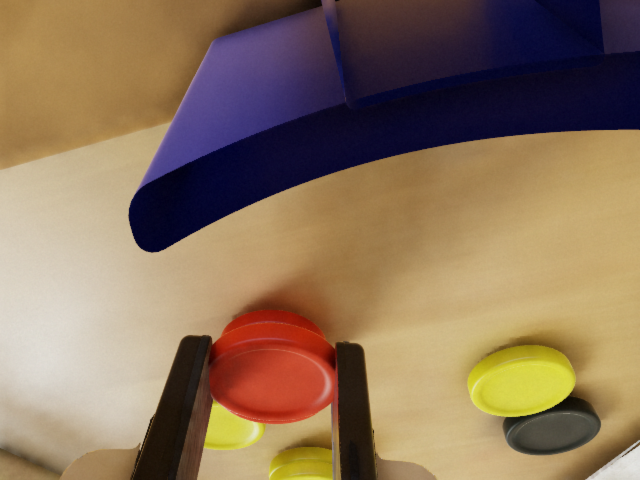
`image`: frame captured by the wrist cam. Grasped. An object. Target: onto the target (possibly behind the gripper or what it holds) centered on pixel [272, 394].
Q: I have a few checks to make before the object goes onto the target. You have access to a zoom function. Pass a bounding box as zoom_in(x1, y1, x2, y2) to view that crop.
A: zoom_in(150, 180, 430, 460)
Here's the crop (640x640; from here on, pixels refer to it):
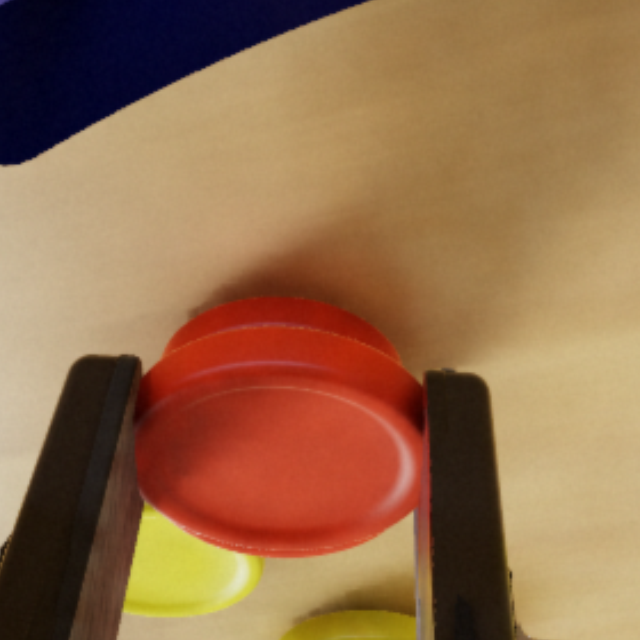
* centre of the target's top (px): [280, 491]
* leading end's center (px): [284, 422]
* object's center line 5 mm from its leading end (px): [280, 464]
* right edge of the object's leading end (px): [436, 432]
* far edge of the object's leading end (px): [277, 507]
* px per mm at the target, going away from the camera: 4.8
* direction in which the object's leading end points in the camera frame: [0.00, -0.64, 0.77]
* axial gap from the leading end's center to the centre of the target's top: 4.3 mm
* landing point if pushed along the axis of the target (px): [286, 388]
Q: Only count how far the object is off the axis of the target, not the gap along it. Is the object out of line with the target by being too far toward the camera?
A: Yes
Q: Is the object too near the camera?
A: Yes
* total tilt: 0 degrees
